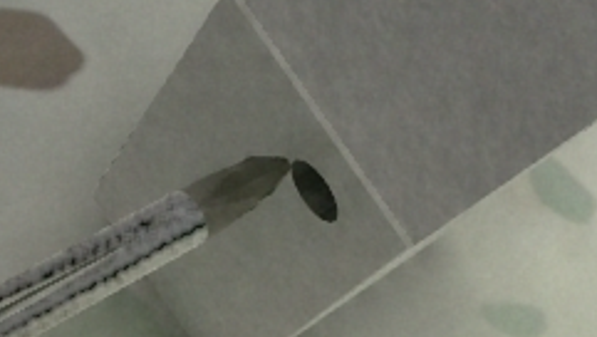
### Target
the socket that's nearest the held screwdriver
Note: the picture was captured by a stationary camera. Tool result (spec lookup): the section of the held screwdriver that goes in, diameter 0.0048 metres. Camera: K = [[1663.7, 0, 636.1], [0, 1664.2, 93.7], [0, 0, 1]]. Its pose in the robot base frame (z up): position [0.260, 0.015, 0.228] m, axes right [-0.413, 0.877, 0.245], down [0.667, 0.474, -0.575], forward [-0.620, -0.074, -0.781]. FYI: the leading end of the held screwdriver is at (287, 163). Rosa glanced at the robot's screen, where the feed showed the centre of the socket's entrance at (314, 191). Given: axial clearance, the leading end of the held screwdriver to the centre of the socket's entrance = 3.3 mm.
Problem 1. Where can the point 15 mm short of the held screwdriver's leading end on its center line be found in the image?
(142, 242)
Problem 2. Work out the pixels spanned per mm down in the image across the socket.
11.2
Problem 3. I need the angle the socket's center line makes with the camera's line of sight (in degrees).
66.9
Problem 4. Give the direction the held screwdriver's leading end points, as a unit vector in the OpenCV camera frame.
[0.62, -0.39, 0.68]
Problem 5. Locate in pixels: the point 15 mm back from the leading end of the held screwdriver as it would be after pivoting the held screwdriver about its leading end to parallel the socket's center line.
(137, 255)
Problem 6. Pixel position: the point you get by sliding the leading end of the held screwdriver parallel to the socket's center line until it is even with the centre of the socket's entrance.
(317, 144)
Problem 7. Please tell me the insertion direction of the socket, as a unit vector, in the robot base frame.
[-0.94, 0.33, 0.00]
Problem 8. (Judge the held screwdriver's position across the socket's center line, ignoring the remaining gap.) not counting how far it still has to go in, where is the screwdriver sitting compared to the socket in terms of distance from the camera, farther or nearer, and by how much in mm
nearer, 6 mm
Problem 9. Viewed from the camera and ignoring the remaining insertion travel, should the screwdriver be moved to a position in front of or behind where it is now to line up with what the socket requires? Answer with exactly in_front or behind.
behind
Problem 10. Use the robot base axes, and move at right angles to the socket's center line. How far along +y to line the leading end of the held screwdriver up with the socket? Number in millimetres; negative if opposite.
1
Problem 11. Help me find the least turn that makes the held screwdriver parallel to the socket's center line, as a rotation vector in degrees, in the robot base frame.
[3, 8, -1]
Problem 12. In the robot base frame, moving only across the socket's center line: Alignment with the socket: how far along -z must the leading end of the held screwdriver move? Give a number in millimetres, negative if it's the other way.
7
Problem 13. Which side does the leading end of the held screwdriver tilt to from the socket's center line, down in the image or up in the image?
down
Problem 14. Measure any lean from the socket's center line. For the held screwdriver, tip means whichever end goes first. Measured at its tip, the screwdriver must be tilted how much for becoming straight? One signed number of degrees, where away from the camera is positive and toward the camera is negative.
-8.5°
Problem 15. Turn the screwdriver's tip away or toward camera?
toward
